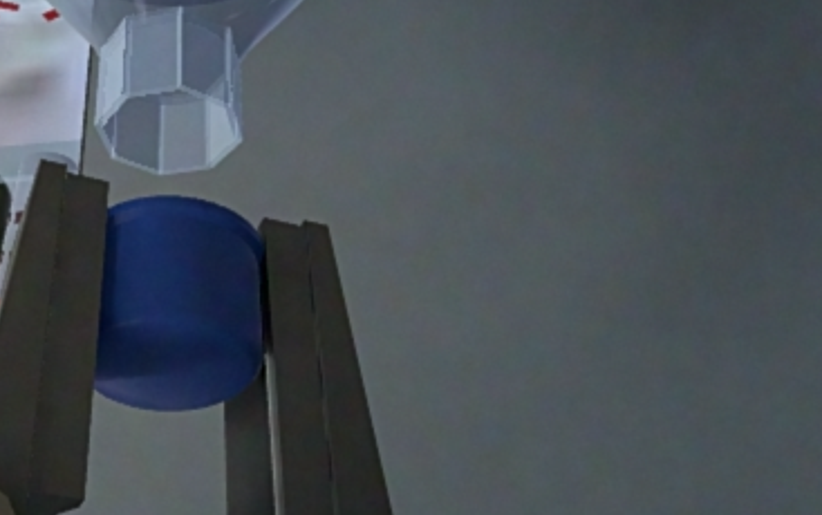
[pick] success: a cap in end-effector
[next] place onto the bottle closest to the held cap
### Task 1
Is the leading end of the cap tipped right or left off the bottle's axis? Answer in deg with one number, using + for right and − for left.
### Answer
-0.1
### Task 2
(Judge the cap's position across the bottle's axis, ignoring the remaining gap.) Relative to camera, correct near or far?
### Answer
Near
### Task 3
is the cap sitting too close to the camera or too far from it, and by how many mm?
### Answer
too far from the camera, 3.9 mm
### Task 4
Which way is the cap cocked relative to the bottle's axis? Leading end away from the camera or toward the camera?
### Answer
away
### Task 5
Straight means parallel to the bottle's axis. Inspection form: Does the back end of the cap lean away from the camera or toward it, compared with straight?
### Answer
The back end leans 7.6° toward the camera.
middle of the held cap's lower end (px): (168, 258)
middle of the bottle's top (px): (169, 133)
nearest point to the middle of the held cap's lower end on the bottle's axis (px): (167, 246)
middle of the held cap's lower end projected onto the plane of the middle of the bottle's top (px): (171, 146)
